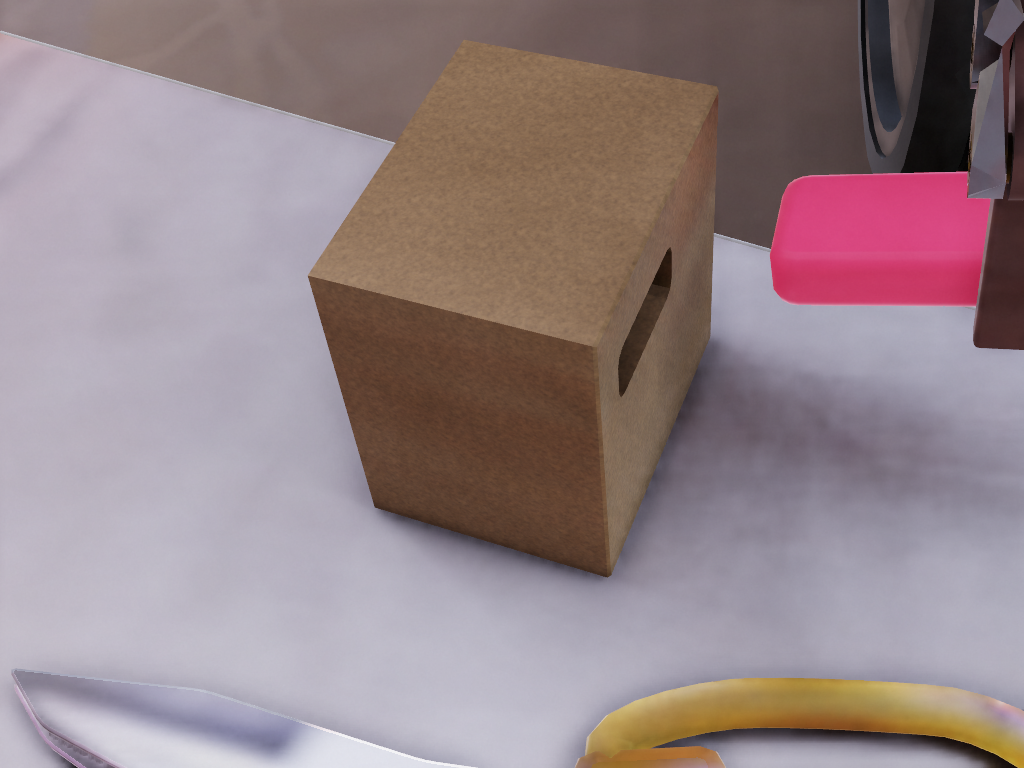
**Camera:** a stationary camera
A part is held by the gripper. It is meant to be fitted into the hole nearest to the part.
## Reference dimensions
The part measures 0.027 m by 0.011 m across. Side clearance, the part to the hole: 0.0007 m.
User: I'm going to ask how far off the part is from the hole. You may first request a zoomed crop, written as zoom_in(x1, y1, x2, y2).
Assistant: zoom_in(424, 90, 1024, 690)
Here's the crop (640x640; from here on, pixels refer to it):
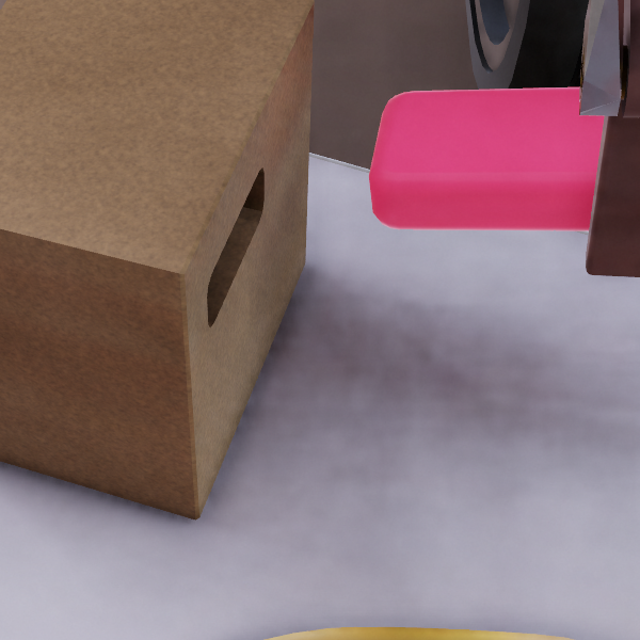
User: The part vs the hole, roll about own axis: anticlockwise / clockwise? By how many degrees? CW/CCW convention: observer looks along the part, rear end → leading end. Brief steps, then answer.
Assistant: Across its leading end, its midline runs from [374, 134] to [379, 182]
Matched to the hole, that would run from [373, 136] to [379, 180]
So it's rolled about 6° clockwise
Answer: 6° clockwise
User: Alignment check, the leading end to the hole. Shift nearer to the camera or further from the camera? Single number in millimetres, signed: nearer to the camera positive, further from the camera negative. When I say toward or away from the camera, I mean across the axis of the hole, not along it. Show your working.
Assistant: Leading end at [376, 159], hole at [236, 246]
Gap along the axis ≈ 16.5 mm
Pushed straight in, it lands at [282, 138]
Its miss has a component of 19.9 px further from the camera
Scale that way ≈ 1.3 px/mm
Offset = 19.9 / 1.3 = 15.3 mm
Answer: 15.3
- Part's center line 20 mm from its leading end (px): [499, 157]
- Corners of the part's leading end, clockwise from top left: [383, 92], [388, 140], [370, 228], [364, 179]
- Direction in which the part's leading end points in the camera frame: [-0.94, -0.02, 0.33]
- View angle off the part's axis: 81°
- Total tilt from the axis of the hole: 13°
